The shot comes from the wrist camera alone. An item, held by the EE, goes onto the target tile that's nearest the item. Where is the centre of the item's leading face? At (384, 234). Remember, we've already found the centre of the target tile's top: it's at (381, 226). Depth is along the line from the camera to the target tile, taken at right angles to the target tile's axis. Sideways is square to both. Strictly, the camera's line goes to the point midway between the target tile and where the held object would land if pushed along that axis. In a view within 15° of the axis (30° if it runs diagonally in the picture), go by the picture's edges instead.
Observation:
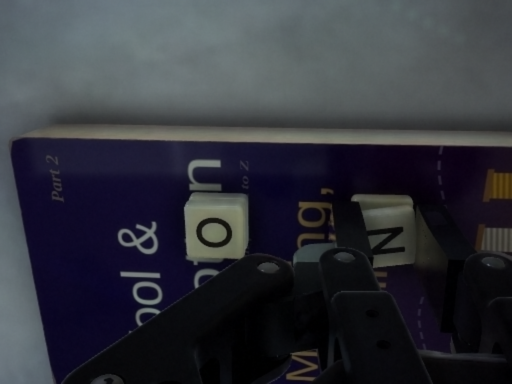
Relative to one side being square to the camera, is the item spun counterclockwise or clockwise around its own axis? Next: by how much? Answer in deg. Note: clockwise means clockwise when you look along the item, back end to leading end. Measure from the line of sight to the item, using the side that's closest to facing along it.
clockwise, 10°
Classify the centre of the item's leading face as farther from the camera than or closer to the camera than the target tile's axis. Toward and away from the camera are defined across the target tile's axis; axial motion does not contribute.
farther
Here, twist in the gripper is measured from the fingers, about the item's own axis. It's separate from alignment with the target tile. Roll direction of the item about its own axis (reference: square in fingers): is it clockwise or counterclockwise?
counterclockwise
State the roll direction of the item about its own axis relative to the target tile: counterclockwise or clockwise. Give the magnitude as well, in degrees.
counterclockwise, 10°
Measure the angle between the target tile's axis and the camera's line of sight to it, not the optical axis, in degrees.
27°
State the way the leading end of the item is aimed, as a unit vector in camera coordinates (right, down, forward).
[0.09, -0.38, 0.92]
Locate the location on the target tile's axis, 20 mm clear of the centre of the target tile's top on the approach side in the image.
(391, 257)
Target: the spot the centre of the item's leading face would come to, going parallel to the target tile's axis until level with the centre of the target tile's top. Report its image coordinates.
(383, 233)
